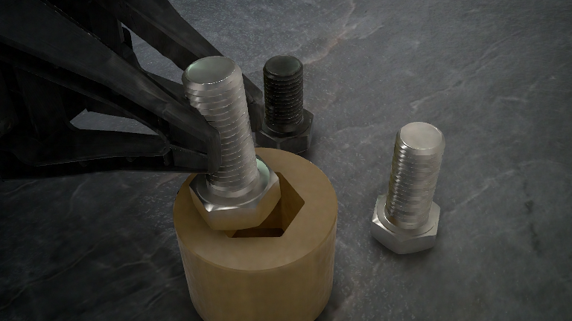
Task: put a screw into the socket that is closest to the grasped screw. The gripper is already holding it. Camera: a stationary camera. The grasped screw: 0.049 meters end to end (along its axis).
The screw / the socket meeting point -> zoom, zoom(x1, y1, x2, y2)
zoom(130, 50, 390, 310)
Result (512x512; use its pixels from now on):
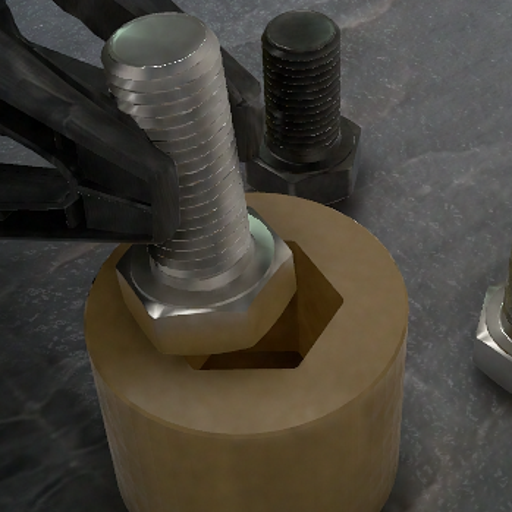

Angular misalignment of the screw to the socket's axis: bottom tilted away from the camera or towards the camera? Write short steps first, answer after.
If it were straight, the screw would be seen about 41° from end-on
It's seen about 46° from end-on
Its upper end leans 46 - 41 = 5° away from the camera, so its bottom points towards the camera
Answer: Towards

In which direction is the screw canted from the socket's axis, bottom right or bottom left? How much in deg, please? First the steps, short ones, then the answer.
Bottom at (211, 300)
30 mm back along its center line: (181, 152)
If it were straight, that would be at (196, 160)
The difference has a component of 14.8 px left
At about 7.08 px/mm, that's 14.8 / 7.08 = 2.1 mm
Its upper end leans asin(2.1 / 30) = 4° that way, so its bottom points right
Answer: 4 degrees right
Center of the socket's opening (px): (246, 302)
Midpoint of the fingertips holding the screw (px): (201, 163)
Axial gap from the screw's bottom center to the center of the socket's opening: 1.3 mm
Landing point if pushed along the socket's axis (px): (212, 305)
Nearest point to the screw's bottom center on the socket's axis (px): (245, 296)
